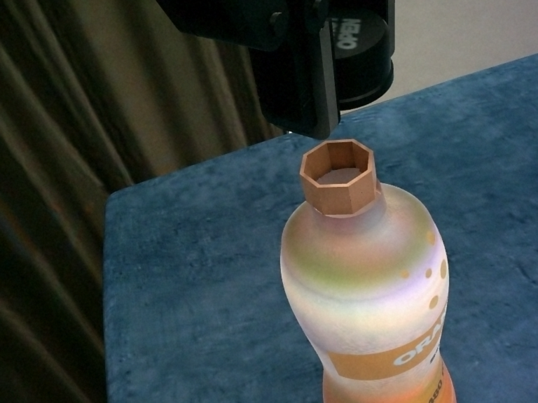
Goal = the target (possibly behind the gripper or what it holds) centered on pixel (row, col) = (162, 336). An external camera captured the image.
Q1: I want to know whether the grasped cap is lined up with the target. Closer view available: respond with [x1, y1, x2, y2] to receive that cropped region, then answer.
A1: [210, 0, 500, 290]
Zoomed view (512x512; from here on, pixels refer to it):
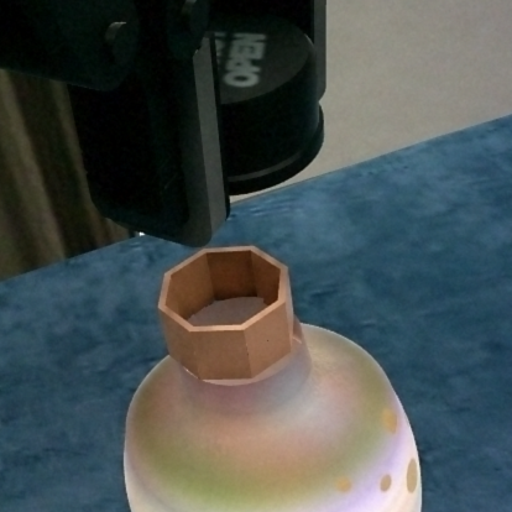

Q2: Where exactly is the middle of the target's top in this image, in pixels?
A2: x=222, y=286

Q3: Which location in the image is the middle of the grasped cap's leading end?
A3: x=230, y=138

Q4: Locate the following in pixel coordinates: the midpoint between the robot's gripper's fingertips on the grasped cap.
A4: x=216, y=132

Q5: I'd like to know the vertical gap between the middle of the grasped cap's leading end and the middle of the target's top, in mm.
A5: 35.1 mm

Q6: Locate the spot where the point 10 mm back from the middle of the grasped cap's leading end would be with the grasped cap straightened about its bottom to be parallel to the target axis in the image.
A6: x=222, y=89

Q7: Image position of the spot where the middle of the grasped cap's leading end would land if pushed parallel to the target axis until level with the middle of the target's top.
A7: x=253, y=287

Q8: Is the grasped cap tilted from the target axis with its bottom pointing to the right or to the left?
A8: Left

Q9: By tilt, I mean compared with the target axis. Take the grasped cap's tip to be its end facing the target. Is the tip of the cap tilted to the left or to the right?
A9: The tip is tilted to the left.

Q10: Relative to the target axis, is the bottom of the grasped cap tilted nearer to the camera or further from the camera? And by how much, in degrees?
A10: Further, 3°

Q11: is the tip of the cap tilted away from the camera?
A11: yes

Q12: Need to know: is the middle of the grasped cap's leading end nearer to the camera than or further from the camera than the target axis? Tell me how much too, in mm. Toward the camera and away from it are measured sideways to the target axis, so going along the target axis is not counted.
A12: Nearer, 1.9 mm

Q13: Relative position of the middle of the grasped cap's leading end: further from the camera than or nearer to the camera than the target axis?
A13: Nearer
